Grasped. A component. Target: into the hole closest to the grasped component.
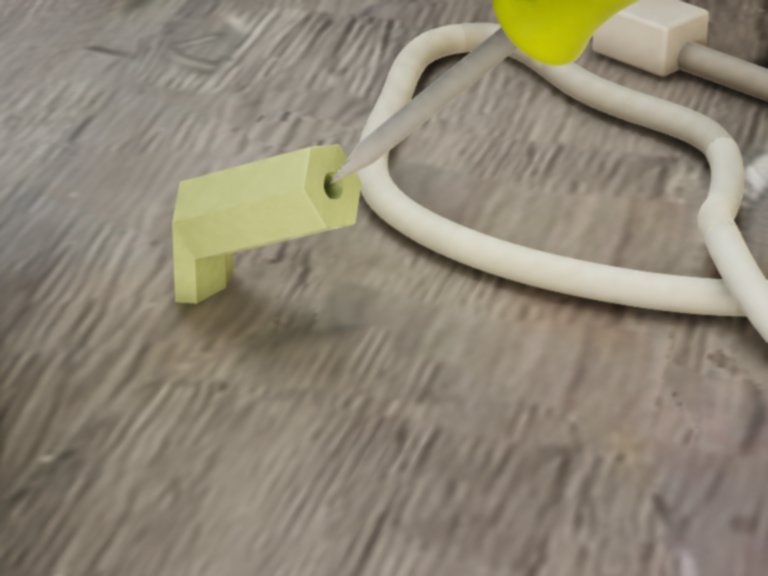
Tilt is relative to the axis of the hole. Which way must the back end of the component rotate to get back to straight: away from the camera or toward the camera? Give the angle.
Away from the camera, 6°
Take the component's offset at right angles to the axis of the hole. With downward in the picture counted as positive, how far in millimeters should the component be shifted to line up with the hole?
+1.6 mm
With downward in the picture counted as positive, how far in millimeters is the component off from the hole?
-1.6 mm
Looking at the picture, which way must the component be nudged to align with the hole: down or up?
Down
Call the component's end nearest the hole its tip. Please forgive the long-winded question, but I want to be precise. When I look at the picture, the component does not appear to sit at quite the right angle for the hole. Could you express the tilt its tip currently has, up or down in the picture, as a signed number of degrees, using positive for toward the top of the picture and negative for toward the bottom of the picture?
-18°
